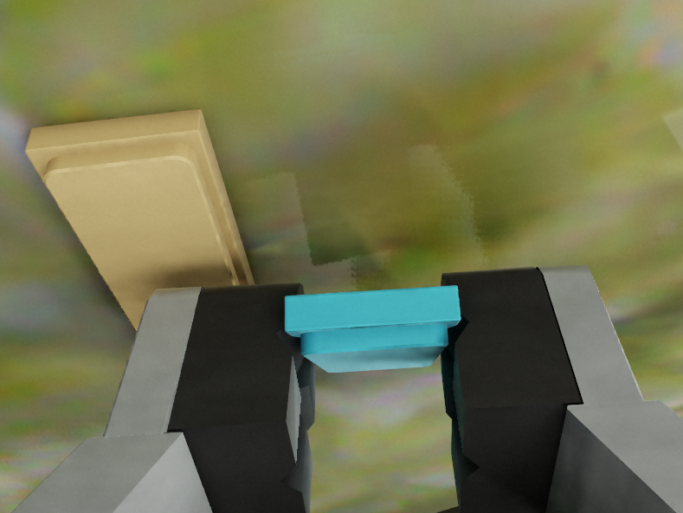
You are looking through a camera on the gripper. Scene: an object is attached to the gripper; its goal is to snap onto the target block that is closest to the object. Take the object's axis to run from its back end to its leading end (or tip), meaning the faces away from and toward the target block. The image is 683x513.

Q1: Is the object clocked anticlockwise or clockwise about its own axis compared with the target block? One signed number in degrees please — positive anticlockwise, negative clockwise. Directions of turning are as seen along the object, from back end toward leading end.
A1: 1

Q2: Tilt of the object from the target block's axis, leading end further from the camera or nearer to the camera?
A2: Nearer

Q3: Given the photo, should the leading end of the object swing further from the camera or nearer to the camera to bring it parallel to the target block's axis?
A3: Further

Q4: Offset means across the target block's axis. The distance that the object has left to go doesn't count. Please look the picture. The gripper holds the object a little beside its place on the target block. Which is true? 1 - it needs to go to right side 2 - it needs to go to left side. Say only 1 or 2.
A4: 2

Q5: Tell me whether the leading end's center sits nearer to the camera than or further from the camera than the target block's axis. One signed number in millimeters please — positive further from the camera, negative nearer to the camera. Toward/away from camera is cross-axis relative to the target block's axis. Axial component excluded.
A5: -3.0

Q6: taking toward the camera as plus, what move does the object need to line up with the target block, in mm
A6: -3.0 mm

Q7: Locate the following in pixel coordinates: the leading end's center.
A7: (375, 314)

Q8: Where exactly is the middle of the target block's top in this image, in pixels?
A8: (176, 292)

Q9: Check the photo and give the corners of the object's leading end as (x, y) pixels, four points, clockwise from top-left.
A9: (284, 295), (457, 284), (436, 326), (318, 334)

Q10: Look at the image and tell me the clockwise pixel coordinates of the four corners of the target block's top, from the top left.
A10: (33, 173), (190, 154), (266, 368), (166, 383)

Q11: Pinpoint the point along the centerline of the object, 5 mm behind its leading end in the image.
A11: (377, 360)

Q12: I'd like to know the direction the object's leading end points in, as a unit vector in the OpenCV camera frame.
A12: [-0.06, -0.93, 0.37]

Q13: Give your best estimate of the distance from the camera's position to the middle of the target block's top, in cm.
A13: 8.4 cm

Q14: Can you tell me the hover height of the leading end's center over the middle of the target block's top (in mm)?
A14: 6.6

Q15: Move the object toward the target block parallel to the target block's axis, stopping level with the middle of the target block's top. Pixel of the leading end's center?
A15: (367, 264)

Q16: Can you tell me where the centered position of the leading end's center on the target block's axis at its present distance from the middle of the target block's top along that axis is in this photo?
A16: (172, 345)
